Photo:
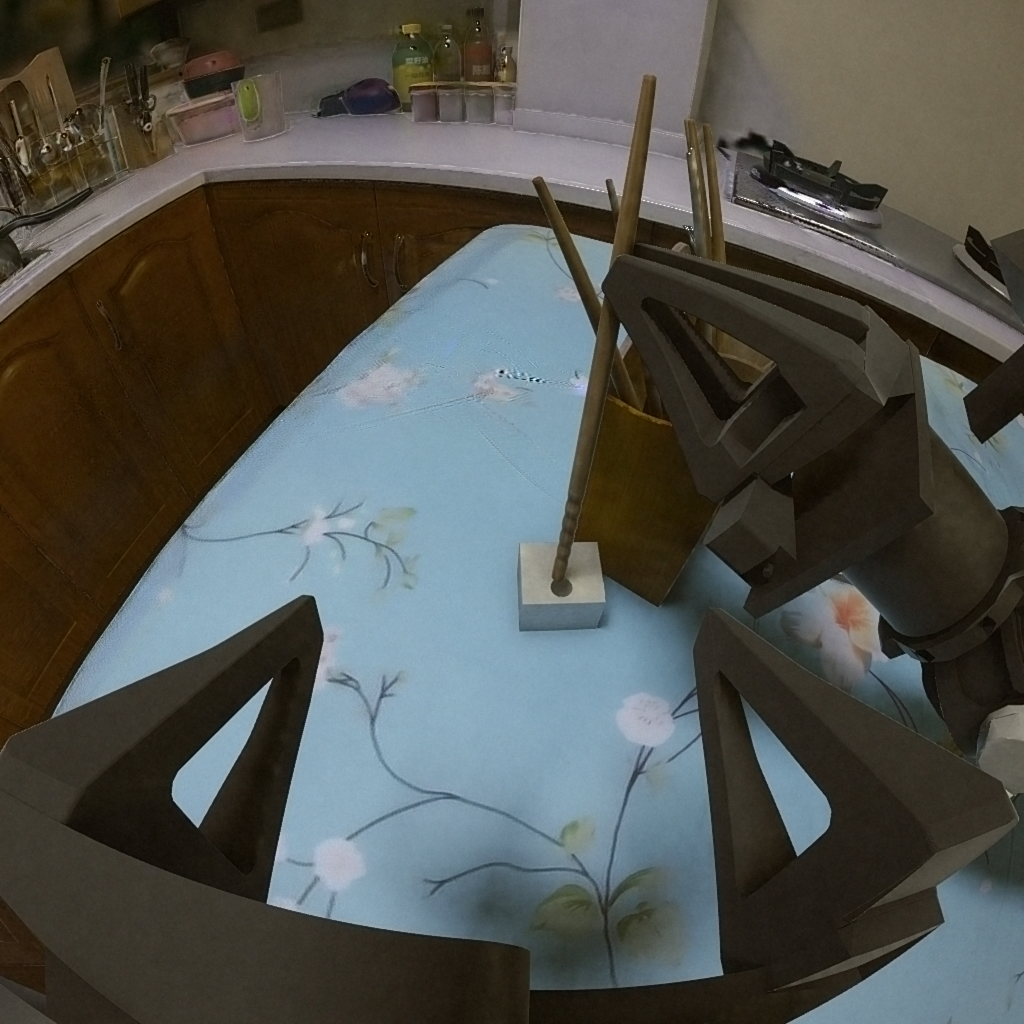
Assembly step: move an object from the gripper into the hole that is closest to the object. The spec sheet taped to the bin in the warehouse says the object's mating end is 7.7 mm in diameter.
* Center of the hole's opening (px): (561, 587)
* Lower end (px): (558, 576)
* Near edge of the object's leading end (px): (556, 582)
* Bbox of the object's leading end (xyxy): [551, 571, 565, 582]
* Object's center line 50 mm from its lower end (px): (570, 518)
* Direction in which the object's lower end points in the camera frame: [-0.05, 0.65, 0.76]
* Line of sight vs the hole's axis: 29.8°
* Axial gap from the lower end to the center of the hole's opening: 1 mm
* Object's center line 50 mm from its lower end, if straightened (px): (568, 523)
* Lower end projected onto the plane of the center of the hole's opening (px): (557, 578)

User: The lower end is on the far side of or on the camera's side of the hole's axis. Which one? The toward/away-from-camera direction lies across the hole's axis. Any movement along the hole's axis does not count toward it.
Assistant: Far side

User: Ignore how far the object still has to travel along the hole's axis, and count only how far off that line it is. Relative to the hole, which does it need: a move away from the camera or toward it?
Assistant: toward

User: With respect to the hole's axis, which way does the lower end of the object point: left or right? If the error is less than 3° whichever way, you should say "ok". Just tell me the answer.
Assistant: ok

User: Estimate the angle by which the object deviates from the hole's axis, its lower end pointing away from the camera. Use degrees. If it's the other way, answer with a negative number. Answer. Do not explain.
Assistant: -3.6

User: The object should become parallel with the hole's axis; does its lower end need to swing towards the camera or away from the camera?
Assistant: Away
